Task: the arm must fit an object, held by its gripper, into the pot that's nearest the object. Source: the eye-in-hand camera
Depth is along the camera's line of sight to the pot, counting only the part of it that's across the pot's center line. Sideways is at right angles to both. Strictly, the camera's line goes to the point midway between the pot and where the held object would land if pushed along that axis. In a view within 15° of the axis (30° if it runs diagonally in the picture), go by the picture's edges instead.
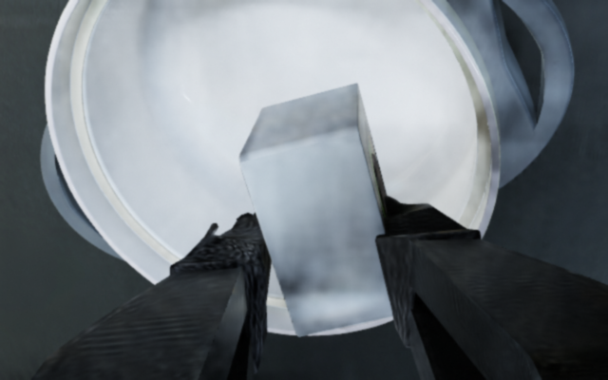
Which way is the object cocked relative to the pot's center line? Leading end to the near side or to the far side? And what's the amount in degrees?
14° to the far side
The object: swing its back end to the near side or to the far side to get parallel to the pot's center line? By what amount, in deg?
14° to the far side
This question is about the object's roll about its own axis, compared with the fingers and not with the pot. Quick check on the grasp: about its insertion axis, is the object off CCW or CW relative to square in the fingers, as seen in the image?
CCW
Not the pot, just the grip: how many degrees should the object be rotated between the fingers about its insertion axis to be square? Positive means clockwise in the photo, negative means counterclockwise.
12°
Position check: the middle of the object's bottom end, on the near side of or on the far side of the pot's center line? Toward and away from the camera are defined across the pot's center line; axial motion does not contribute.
Near side
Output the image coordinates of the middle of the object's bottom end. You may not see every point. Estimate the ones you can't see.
(332, 172)
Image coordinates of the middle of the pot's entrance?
(258, 161)
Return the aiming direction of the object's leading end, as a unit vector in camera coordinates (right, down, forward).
[0.07, -0.37, 0.93]
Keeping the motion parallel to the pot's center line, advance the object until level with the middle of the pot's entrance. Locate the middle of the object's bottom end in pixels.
(339, 155)
